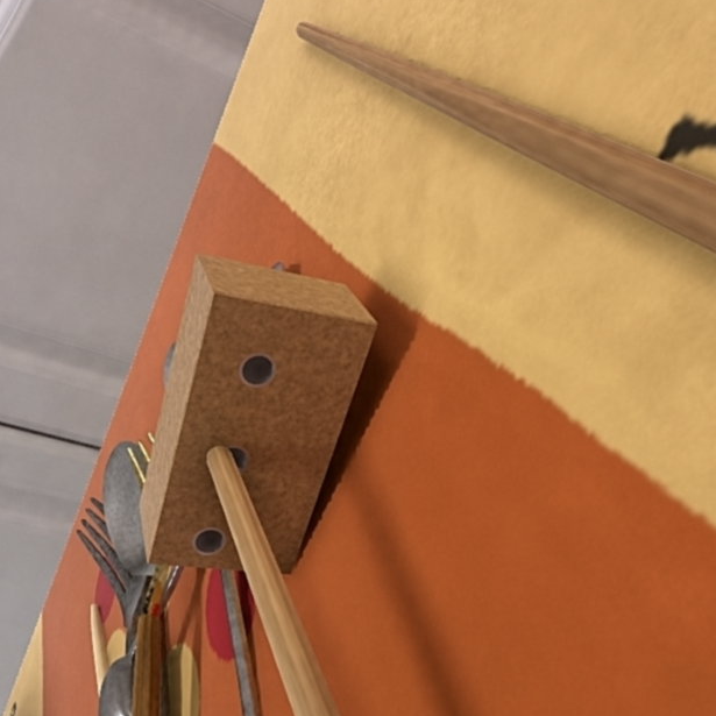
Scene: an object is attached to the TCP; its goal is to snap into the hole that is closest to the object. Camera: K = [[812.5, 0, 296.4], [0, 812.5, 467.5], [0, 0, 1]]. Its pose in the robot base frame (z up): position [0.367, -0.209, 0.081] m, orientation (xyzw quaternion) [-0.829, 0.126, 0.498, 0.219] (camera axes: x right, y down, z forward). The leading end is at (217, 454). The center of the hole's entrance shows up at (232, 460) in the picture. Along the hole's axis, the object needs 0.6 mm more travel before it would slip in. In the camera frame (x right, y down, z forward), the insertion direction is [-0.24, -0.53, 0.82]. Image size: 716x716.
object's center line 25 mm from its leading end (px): (249, 536)
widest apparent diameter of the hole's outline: 30 px
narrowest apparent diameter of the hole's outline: 25 px
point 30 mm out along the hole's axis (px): (261, 549)
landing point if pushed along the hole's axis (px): (217, 452)
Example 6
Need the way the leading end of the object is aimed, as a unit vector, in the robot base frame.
[-0.45, 0.89, 0.11]
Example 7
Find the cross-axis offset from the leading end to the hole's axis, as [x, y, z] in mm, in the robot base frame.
[-0.8, -0.5, -3.7]
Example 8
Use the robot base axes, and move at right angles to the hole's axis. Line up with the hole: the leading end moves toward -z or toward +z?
-z
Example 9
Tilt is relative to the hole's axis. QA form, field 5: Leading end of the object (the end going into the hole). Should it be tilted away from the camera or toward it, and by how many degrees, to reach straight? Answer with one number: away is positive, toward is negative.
7.2°
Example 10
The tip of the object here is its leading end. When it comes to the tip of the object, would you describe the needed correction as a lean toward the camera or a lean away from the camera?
Away
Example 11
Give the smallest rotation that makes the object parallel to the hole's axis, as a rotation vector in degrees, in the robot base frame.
[-5, -3, 4]
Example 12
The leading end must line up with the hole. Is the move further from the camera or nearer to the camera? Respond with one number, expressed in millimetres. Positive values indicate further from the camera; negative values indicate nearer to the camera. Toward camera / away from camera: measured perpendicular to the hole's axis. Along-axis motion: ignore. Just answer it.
3.0
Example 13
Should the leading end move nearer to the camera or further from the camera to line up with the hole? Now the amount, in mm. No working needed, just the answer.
3.0 mm further
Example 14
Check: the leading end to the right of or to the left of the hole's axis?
left
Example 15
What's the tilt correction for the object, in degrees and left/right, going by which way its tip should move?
2.3° right
